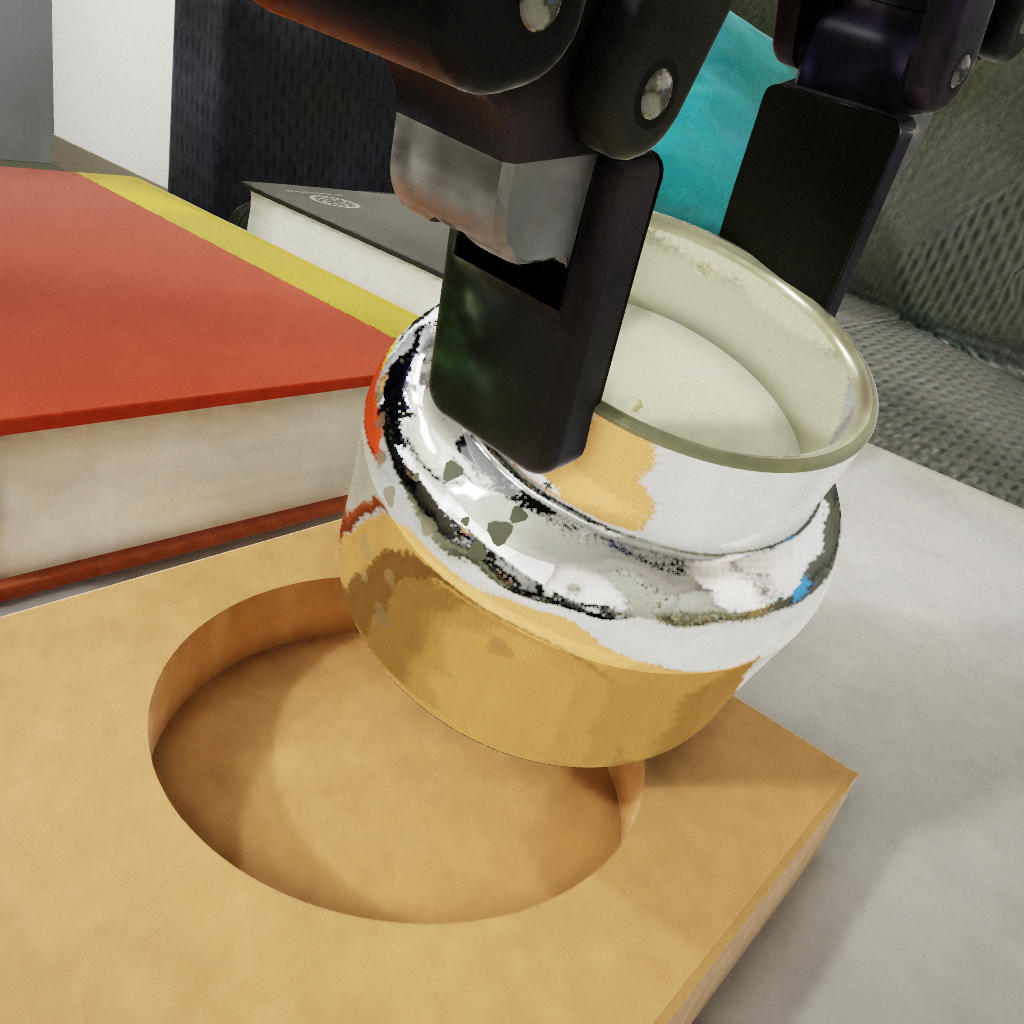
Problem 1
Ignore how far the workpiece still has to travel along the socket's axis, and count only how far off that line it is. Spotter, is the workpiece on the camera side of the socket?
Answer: No

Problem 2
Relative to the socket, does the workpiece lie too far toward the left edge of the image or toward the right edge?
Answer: It lies too far toward the right edge.

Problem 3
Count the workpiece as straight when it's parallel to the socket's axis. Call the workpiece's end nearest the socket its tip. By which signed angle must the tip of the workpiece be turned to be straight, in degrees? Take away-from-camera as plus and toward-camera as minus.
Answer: -18°

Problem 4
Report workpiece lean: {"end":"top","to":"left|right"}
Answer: {"end":"top","to":"right"}
